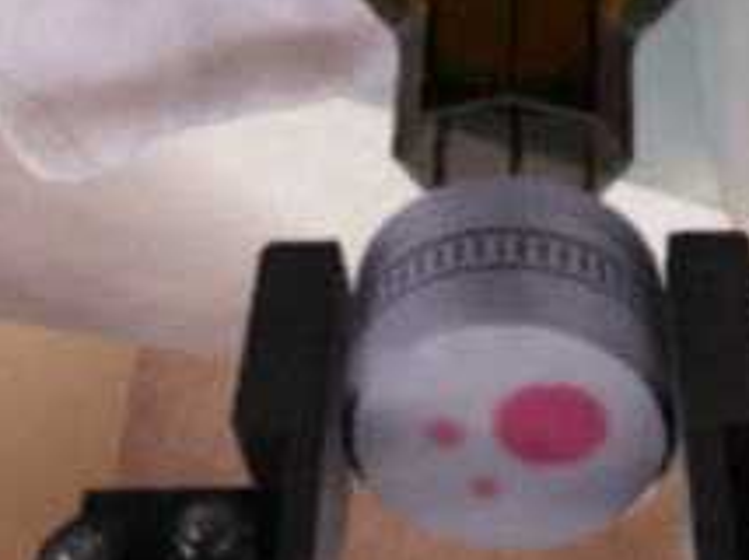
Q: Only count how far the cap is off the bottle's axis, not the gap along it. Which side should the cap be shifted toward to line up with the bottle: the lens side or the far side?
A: the lens side
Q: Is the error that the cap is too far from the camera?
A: Yes
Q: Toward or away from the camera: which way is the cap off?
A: Away from the camera
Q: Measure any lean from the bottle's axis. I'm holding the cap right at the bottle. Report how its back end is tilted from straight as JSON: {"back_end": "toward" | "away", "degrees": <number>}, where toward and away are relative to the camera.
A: {"back_end": "toward", "degrees": 24}
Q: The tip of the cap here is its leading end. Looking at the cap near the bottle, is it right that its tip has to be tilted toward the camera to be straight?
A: Yes
